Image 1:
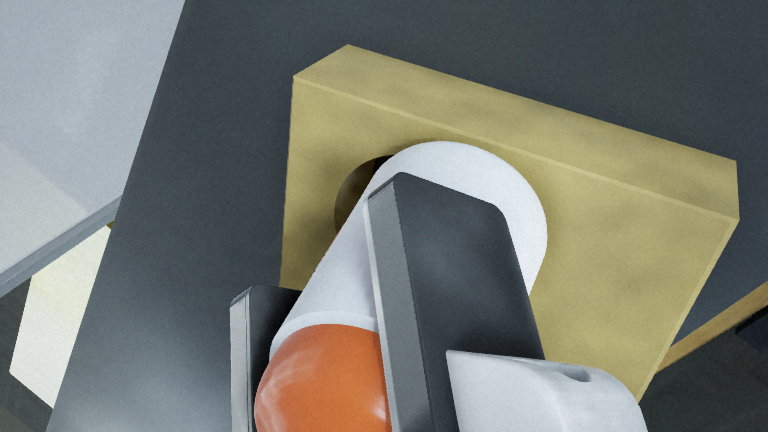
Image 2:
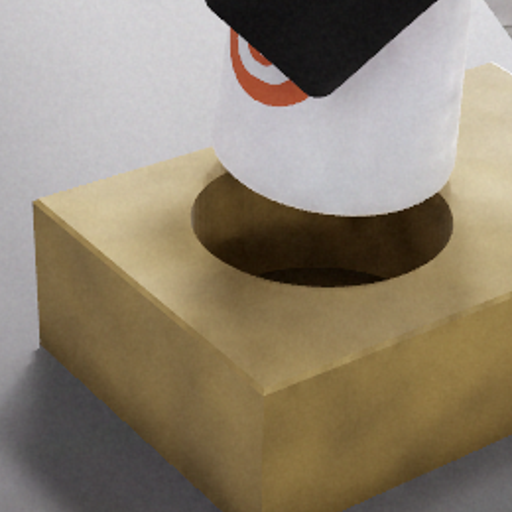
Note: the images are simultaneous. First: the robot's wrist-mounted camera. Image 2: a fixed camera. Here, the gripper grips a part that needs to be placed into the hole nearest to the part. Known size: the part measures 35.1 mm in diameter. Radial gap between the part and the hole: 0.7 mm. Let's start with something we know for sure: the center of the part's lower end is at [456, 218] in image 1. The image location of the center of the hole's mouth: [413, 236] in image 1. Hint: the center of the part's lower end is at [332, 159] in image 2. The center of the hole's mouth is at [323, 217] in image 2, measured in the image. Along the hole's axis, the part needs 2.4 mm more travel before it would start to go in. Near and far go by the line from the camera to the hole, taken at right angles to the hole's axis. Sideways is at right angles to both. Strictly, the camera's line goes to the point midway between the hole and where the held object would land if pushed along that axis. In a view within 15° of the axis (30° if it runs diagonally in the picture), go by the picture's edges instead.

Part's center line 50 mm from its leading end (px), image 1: [354, 424]
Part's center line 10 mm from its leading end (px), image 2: [340, 98]
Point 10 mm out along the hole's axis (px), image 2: [325, 154]
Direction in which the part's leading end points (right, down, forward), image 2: [-0.19, 0.83, 0.52]
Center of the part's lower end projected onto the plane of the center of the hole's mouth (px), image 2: [331, 173]
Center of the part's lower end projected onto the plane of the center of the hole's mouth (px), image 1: [460, 213]
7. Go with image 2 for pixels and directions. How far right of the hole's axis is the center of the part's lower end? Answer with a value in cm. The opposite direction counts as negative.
0.10
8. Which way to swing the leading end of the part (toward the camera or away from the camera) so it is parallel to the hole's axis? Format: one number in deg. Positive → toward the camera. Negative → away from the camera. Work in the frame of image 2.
1
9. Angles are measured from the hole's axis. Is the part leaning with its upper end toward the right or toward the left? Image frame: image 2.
Its upper end is leaning toward the right.
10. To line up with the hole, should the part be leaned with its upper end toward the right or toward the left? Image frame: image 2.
Its upper end should be leaned toward the left.
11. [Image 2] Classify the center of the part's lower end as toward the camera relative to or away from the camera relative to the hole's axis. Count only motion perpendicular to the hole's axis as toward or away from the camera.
Away
